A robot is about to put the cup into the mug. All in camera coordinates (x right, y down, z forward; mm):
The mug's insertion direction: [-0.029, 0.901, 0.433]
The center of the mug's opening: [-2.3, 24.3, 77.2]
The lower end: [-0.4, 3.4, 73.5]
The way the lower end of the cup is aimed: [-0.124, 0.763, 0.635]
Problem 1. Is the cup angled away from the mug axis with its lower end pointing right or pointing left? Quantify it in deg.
Left, 5.5°
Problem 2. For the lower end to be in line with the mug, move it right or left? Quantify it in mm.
Left, 1.3 mm
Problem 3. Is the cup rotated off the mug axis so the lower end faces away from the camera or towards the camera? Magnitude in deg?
Away, 14.1°
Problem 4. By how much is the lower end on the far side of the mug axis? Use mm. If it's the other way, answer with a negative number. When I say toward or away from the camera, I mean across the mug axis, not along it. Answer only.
5.7
